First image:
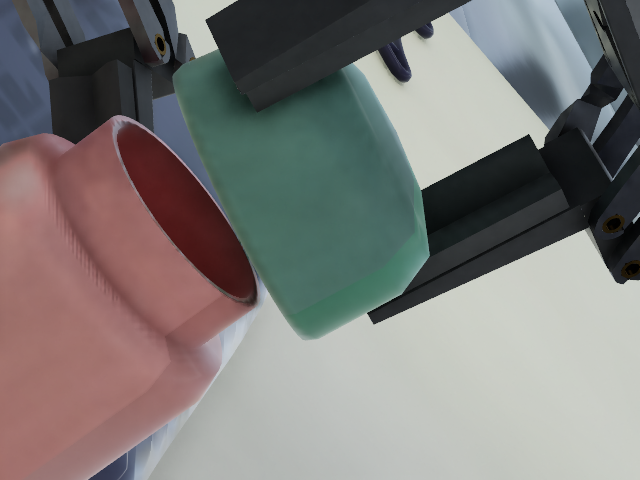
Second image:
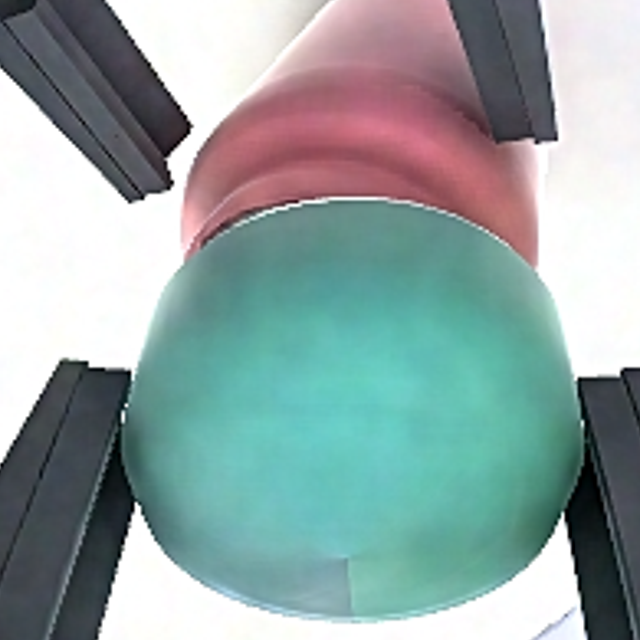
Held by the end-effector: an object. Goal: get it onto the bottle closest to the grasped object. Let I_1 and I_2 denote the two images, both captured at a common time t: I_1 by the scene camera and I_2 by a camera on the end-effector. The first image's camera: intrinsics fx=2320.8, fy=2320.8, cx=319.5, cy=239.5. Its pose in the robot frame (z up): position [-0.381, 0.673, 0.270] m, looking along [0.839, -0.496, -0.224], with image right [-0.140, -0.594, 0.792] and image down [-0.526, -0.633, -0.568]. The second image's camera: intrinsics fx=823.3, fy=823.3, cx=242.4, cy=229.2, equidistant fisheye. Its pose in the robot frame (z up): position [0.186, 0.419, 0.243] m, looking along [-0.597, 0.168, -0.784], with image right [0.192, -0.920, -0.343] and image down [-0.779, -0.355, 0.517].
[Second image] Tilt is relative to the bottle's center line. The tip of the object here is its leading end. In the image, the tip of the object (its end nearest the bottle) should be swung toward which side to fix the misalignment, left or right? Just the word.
right

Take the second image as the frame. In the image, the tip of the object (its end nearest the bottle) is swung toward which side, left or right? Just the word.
left
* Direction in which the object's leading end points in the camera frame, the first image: [-0.90, 0.44, 0.08]
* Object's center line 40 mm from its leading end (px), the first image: (392, 133)
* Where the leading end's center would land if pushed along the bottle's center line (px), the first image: (208, 230)

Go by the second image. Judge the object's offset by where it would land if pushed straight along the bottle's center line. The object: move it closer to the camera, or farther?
Farther

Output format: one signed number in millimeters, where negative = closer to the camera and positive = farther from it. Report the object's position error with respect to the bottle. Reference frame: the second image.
-2
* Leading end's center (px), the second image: (355, 364)
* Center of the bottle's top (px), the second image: (319, 321)

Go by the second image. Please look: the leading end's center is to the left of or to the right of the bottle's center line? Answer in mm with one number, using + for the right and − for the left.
9

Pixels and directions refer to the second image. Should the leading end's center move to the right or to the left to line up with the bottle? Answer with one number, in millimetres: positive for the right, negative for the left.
-9
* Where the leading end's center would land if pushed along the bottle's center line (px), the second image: (367, 330)
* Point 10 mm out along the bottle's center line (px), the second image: (304, 355)
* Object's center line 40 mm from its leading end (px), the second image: (347, 553)
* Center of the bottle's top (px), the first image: (186, 211)
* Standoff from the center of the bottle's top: 10 mm
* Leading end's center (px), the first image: (240, 207)
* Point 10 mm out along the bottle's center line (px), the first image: (219, 187)

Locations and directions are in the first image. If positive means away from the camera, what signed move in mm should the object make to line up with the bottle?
-6 mm

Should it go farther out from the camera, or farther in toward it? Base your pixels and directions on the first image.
Farther in toward the camera, 6 mm.

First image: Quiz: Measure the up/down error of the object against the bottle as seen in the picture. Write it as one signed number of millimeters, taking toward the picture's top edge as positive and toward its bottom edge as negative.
-7 mm

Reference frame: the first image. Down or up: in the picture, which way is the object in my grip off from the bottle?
down
